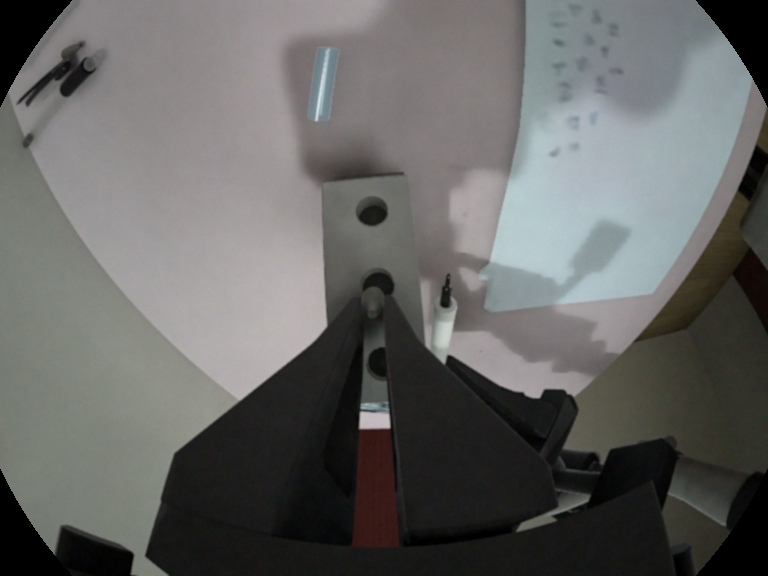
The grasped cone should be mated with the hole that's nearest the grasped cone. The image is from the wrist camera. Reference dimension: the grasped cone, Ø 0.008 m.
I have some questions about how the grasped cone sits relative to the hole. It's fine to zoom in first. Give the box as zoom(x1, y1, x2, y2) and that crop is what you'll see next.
zoom(330, 240, 440, 350)
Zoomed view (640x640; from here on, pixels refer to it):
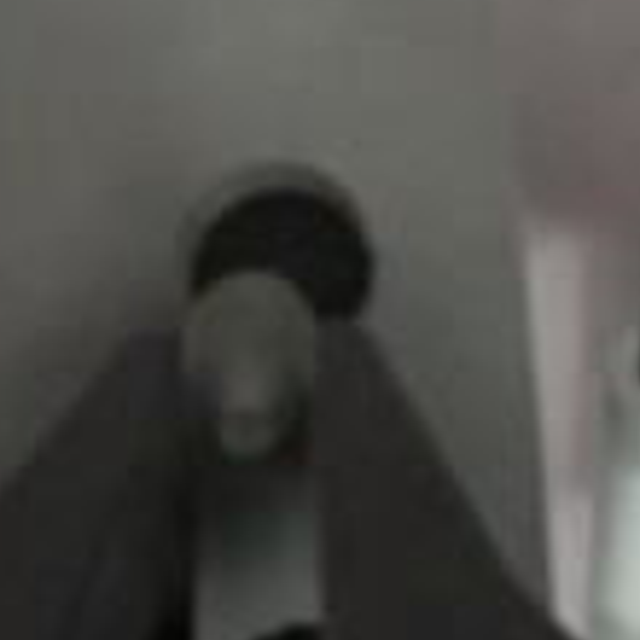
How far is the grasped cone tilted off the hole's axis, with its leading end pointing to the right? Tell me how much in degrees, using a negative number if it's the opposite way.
-2
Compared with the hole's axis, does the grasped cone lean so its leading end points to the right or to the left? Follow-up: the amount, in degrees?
2° left
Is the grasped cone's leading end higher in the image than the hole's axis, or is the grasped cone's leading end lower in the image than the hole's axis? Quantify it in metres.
0.005 m lower
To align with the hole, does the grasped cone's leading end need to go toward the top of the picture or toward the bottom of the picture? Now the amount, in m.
0.005 m up
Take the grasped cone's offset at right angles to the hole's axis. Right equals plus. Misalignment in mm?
-1 mm
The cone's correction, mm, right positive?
1 mm
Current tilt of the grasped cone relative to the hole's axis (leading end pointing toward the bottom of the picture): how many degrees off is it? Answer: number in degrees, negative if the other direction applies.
-25
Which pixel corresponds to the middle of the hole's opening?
(275, 260)
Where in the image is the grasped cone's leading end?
(252, 332)
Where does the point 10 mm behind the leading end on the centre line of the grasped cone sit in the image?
(247, 389)
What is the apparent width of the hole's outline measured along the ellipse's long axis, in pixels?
203
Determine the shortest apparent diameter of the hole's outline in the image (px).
198
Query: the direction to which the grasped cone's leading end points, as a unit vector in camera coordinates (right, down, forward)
[-0.01, -0.30, 0.95]
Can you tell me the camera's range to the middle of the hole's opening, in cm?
10.9 cm
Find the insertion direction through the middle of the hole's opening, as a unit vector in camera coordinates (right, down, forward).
[0.03, 0.13, 0.99]
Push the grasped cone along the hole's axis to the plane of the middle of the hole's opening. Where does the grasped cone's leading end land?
(253, 334)
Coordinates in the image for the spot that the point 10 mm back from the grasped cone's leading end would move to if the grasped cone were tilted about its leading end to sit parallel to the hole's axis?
(240, 314)
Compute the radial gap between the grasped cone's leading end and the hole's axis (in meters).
0.005
